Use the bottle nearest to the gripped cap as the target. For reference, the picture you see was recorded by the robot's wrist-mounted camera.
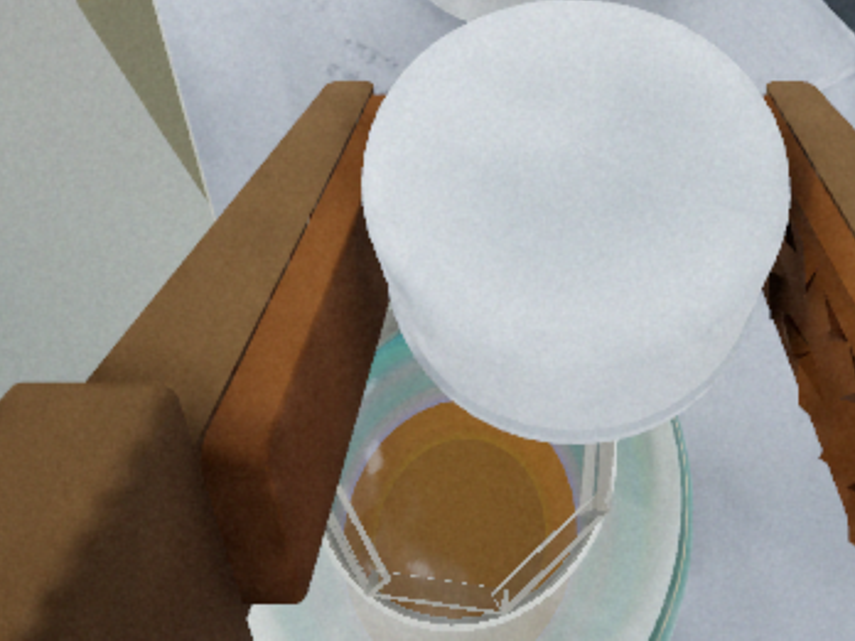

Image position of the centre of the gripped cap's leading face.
[571, 246]
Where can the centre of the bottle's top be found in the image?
[465, 417]
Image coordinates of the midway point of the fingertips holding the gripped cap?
[568, 148]
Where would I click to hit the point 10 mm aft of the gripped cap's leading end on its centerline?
[573, 185]
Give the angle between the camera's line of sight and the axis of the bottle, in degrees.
9
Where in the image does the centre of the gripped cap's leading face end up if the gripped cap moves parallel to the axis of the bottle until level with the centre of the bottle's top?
[565, 263]
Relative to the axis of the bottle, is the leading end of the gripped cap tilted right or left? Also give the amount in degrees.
7 degrees right
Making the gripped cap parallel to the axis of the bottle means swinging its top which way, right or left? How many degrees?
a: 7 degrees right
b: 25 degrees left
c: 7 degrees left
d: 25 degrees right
a
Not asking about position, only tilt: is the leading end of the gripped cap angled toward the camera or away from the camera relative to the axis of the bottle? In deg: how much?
3 degrees toward
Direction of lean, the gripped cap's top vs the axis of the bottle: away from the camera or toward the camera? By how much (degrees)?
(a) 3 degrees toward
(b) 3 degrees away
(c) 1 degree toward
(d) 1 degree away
b
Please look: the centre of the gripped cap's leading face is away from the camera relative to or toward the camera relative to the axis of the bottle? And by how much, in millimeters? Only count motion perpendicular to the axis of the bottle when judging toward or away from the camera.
14.1 mm away
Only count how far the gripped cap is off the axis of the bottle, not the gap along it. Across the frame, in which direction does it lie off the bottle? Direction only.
right
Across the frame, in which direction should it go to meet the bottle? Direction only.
left
